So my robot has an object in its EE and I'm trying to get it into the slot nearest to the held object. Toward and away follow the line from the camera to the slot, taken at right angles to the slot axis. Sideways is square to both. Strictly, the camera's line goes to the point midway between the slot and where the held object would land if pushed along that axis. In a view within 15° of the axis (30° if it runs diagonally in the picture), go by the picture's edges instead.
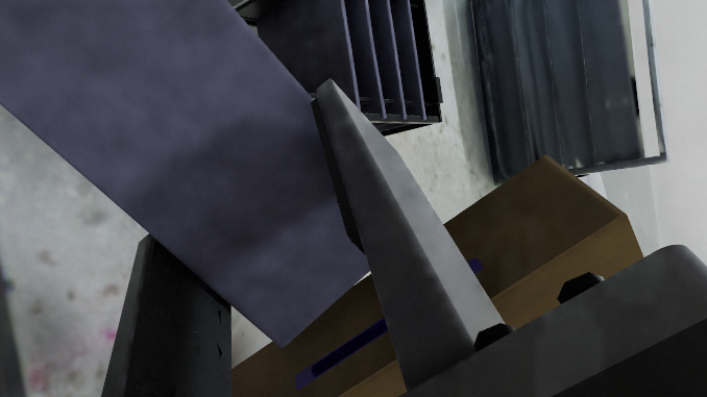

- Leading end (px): [350, 286]
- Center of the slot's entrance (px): [384, 325]
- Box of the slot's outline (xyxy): [312, 273, 459, 374]
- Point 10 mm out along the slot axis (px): [364, 304]
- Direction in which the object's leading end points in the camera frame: [0.66, 0.67, 0.34]
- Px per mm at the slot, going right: 3.8
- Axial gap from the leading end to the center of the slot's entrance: 1.70 cm
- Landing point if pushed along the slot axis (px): [384, 322]
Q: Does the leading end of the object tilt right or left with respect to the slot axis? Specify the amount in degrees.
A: 1° right
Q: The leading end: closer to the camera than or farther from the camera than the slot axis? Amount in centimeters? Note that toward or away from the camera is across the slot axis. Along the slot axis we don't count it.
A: 0.06 cm farther
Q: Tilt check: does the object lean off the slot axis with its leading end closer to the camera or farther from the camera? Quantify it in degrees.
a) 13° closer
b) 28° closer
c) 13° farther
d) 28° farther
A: a
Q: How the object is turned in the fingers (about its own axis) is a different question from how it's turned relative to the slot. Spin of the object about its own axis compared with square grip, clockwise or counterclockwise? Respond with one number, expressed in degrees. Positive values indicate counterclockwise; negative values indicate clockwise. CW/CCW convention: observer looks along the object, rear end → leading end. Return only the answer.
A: +15
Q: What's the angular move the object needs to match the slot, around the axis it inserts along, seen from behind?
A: 8 degrees clockwise
